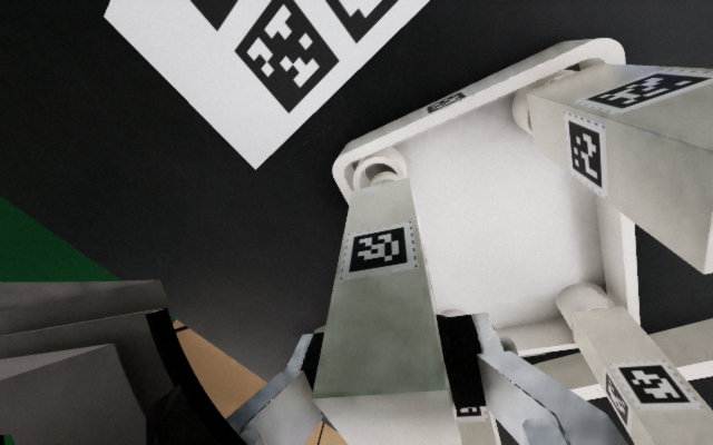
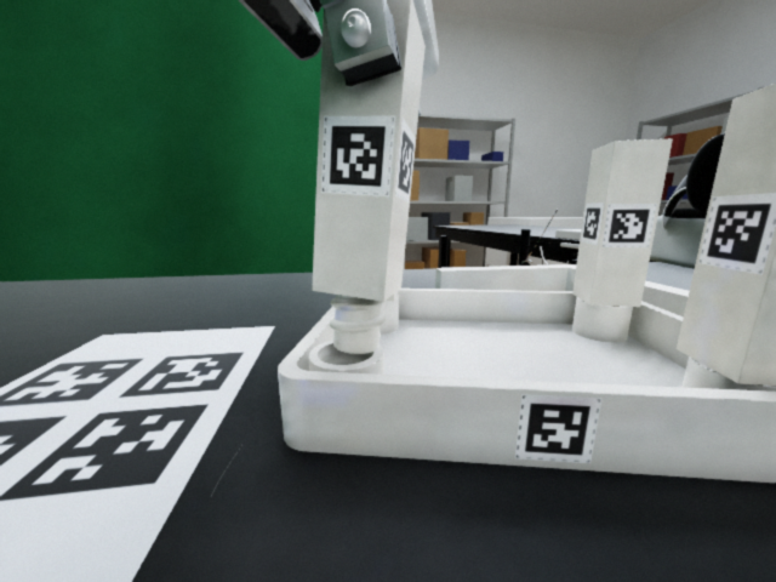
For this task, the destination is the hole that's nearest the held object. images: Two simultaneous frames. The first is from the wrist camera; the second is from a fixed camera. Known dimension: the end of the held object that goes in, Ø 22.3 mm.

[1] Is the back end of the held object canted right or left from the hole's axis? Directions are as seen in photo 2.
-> Right

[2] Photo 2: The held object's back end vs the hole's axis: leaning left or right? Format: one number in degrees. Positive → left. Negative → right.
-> -5

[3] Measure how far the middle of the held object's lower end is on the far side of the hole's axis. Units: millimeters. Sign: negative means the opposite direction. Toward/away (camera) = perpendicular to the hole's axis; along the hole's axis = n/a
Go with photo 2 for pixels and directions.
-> 3

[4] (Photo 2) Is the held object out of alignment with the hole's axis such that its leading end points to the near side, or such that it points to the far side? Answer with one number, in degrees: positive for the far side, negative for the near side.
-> -1

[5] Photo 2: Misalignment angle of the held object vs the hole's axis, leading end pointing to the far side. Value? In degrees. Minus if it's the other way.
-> -1

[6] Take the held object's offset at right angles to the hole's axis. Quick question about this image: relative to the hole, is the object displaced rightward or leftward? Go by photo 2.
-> It's displaced rightward.

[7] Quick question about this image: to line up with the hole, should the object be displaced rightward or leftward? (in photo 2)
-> It should be displaced leftward.
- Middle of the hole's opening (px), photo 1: x=379, y=182
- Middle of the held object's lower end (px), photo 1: x=386, y=186
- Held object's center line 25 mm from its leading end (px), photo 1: x=387, y=207
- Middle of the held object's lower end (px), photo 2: x=355, y=345
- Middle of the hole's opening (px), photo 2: x=346, y=351
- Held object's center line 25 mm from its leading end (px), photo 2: x=359, y=291
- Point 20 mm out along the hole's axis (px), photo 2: x=344, y=308
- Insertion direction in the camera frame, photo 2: [0.00, 0.97, 0.24]
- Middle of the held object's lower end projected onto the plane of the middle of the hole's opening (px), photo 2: x=356, y=348
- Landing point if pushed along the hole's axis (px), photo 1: x=386, y=185
